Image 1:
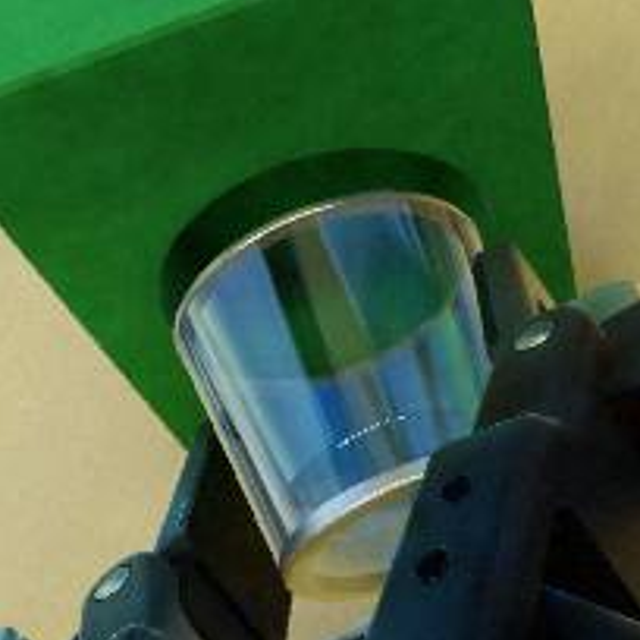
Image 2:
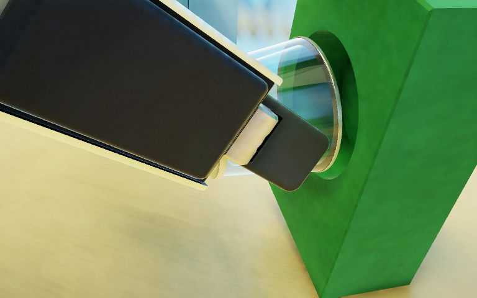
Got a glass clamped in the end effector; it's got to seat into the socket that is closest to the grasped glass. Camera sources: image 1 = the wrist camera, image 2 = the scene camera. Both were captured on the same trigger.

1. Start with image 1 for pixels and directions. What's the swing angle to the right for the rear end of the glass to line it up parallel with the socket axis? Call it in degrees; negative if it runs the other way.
-5.0
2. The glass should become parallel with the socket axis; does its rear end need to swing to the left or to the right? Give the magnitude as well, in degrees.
Left, 5.0°
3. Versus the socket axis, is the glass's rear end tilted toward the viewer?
No
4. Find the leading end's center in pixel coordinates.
(329,297)
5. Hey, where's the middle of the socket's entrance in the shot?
(329,271)
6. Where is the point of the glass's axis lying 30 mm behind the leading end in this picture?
(397,470)
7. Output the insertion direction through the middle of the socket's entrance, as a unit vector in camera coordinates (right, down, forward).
[-0.20, -0.75, 0.64]
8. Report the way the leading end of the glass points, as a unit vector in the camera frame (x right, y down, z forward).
[-0.29, -0.75, 0.59]
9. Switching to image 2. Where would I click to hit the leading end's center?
(308,105)
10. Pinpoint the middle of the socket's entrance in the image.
(321,105)
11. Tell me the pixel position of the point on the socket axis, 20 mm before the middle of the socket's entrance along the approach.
(269,109)
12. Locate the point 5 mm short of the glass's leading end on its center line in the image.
(295,107)
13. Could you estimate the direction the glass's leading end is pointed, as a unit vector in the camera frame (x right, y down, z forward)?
[0.94, -0.18, 0.29]
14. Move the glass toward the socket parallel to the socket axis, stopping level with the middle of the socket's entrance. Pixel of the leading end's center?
(319,104)
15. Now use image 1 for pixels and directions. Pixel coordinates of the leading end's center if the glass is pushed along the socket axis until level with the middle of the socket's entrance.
(323,274)
